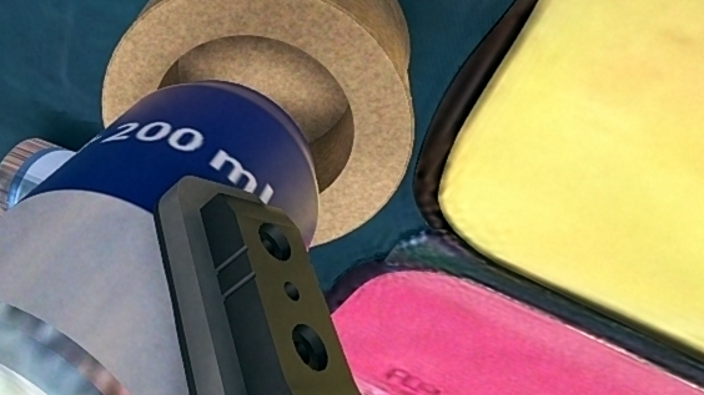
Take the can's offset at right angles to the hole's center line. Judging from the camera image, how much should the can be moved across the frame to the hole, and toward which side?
4.1 mm toward the right
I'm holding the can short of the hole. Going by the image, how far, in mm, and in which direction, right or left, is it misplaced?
4.1 mm, left
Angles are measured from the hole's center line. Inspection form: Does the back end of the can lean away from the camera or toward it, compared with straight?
The back end leans 4° toward the camera.
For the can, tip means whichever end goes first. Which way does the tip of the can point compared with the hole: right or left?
Right
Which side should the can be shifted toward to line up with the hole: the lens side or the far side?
the lens side
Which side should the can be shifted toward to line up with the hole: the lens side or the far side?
the lens side
